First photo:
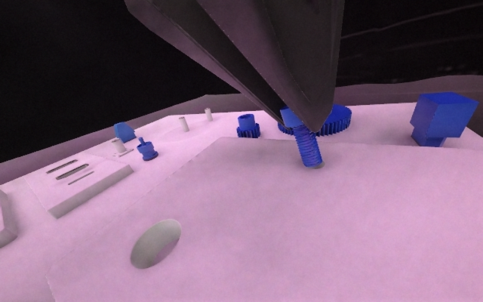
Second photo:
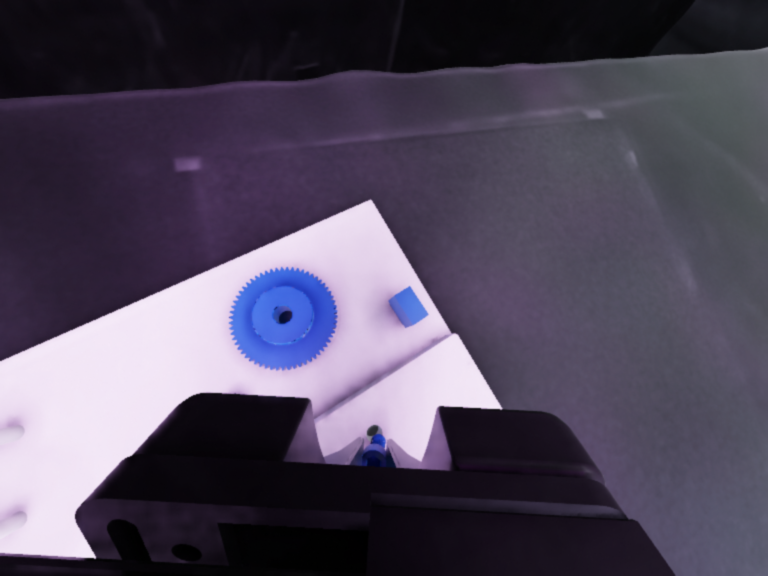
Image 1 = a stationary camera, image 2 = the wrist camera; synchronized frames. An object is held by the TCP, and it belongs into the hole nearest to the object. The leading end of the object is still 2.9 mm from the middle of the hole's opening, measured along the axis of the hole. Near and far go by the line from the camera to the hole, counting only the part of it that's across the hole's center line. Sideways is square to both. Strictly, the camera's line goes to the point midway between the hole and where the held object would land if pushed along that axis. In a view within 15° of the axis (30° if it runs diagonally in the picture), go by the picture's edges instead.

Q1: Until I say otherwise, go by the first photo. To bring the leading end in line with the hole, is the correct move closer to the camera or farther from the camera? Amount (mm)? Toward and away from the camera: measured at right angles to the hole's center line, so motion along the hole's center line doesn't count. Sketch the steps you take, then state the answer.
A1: The first photo: leading end at x=312, y=162, hole at x=314, y=162
The second photo: leading end at x=378, y=441, hole at x=374, y=433
Let g be the gap along the axis, d the offset away from the first photo's camera, and s the offset to the right in the first photo
s ≈ -0.6 mm
In the first photo it looks 0.2 mm out along the axis: 0.82 g + 0.57 d = 0.2
In the second photo it looks 4.4 mm out along the axis: 0.28 g - 0.96 d - 0.05 s = 4.4
Solving: g = 2.8 mm, d = -3.7 mm
Answer: 3.7 mm farther
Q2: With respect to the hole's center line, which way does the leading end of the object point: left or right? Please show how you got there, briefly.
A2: Leading end at x=312, y=162
20 mm back along its center line: x=300, y=121
If it were straight, that would be at x=314, y=120
The difference has a component of 14.2 px left
At about 2.66 px/mm, that's 14.2 / 2.66 = 5.3 mm
Its back end leans asin(5.3 / 20) = 15° that way, so its leading end points right
Answer: Right
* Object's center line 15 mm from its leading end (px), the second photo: x=375, y=452
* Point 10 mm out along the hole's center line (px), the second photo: x=377, y=438
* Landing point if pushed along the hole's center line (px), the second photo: x=377, y=439
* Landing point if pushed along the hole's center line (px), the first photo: x=312, y=167
